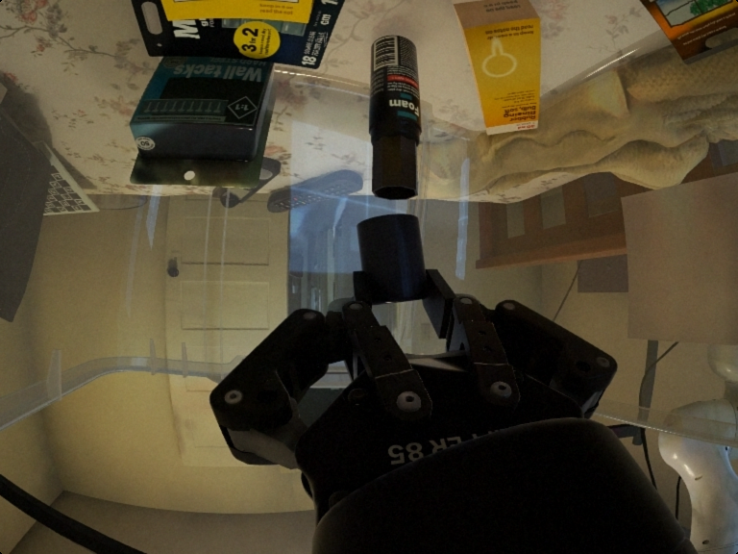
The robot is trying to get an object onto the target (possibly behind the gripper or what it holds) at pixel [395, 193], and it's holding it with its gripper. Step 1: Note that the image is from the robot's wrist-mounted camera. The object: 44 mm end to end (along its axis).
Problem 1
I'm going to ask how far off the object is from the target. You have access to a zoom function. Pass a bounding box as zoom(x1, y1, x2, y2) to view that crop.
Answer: zoom(300, 130, 510, 340)
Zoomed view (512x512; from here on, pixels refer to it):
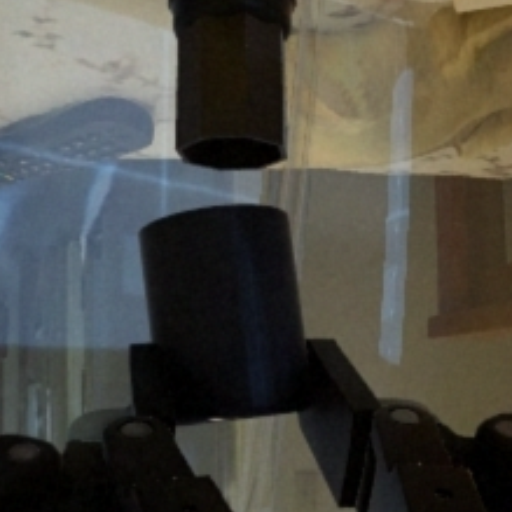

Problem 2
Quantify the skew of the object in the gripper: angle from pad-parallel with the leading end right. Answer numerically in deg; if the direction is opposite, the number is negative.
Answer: -5

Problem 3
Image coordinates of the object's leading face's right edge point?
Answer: [288, 217]

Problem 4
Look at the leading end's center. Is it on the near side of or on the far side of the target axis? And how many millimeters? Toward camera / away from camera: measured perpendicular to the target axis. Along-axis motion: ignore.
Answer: near side, 14 mm

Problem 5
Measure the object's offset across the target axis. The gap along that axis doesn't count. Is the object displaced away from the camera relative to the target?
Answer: No

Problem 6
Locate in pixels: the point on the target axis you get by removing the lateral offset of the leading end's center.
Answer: [232, 239]

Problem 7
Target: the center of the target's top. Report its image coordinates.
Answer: [232, 154]

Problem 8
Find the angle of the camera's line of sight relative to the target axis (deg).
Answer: 71 degrees

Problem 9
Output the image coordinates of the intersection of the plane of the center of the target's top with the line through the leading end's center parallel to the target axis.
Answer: [213, 135]

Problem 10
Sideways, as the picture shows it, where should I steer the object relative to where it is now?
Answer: Further right

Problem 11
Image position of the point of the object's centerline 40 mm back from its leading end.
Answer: [235, 401]

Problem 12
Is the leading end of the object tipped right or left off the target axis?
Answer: left

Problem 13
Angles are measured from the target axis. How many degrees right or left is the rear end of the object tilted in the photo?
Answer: 8° right.

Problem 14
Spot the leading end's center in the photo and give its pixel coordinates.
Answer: [213, 226]
